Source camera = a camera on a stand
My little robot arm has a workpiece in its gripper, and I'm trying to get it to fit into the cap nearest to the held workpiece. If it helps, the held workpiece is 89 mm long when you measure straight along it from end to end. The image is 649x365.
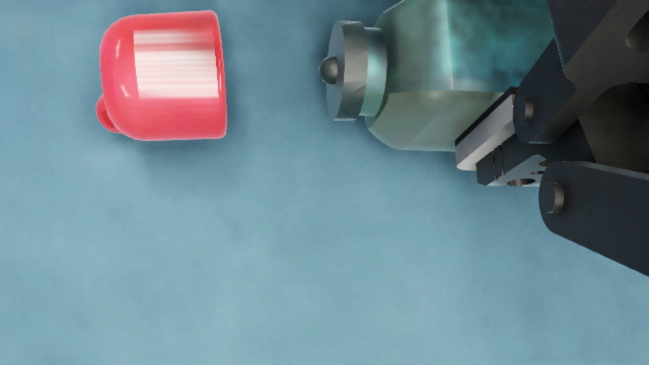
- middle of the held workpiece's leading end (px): [318, 69]
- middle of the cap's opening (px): [220, 75]
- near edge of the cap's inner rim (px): [224, 75]
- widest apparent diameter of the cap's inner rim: 111 px
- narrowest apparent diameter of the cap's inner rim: 6 px
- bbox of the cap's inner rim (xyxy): [215, 18, 226, 129]
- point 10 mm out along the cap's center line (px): [264, 73]
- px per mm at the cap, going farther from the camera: 0.3

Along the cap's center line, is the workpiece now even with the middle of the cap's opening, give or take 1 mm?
no
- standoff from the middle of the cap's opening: 23.1 mm
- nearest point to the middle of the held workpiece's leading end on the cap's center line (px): [319, 70]
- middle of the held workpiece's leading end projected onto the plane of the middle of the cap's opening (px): [220, 74]

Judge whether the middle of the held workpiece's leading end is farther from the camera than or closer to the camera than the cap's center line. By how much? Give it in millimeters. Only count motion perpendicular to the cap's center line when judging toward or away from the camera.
Can't tell exactly from this view: somewhere between 12.0 mm closer and 5.0 mm farther. A closer look or another angle would help.

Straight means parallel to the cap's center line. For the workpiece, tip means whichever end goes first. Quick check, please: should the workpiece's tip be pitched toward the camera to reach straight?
Yes

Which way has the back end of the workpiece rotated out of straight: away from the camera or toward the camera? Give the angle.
Toward the camera, 4°

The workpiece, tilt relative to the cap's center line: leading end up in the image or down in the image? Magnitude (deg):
6° up

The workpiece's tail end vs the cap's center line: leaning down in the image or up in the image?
down
